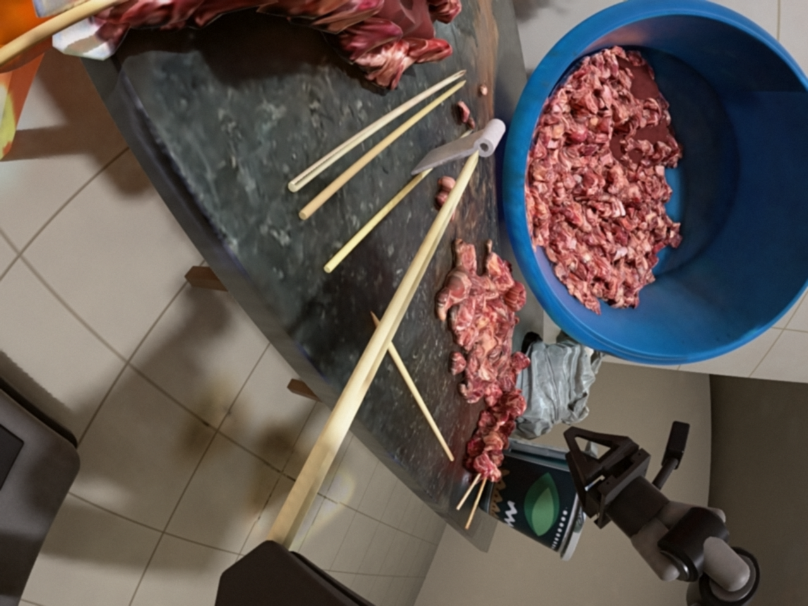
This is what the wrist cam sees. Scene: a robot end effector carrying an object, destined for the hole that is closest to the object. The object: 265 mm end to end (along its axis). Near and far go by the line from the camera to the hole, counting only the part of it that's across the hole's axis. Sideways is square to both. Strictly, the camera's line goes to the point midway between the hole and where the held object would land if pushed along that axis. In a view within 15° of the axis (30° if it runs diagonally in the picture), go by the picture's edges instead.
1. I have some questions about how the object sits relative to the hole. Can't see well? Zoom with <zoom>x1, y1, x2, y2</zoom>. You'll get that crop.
<zoom>450, 100, 550, 200</zoom>
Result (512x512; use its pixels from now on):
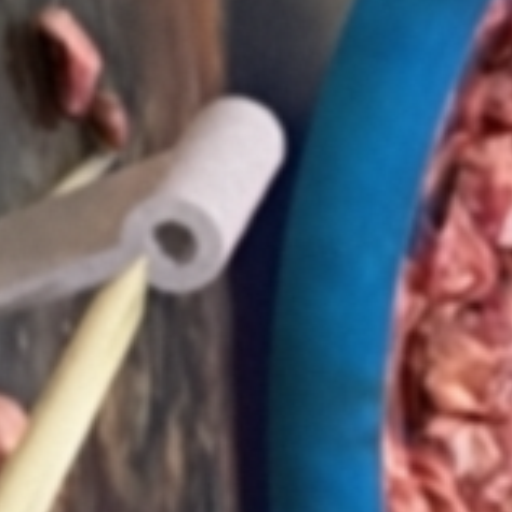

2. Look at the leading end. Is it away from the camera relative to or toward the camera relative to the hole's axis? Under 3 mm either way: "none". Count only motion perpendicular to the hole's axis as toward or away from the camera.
none

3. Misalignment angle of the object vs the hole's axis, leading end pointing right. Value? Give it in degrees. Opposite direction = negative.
-2

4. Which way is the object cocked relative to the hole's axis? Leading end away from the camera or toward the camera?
Away
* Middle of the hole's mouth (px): (172, 244)
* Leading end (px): (144, 258)
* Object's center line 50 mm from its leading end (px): (44, 451)
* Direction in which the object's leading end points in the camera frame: [0.33, -0.66, 0.67]
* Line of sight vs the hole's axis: 25°
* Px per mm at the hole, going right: 9.2
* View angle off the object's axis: 22°
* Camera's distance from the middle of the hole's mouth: 21.6 cm
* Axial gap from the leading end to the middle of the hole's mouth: 7.5 mm
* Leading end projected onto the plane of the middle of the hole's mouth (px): (159, 234)
